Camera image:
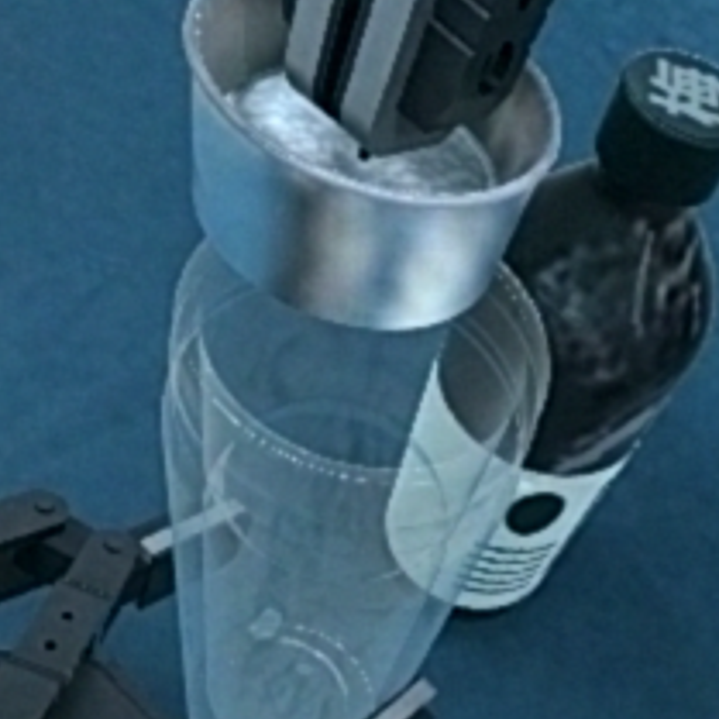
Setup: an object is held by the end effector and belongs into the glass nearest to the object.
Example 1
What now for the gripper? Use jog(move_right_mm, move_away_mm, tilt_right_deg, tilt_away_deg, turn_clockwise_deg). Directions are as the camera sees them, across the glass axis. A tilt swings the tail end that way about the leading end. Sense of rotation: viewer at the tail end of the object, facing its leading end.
jog(6.3, -10.0, -3, -3, 0)

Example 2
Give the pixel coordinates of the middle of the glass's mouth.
[370, 326]

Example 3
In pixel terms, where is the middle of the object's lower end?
[351, 214]

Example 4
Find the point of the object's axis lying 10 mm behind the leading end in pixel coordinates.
[364, 153]

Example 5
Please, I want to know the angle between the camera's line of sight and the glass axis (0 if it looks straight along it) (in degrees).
45

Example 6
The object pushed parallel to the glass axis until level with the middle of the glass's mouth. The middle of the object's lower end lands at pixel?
[341, 272]

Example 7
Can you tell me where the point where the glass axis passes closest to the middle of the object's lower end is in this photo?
[383, 270]
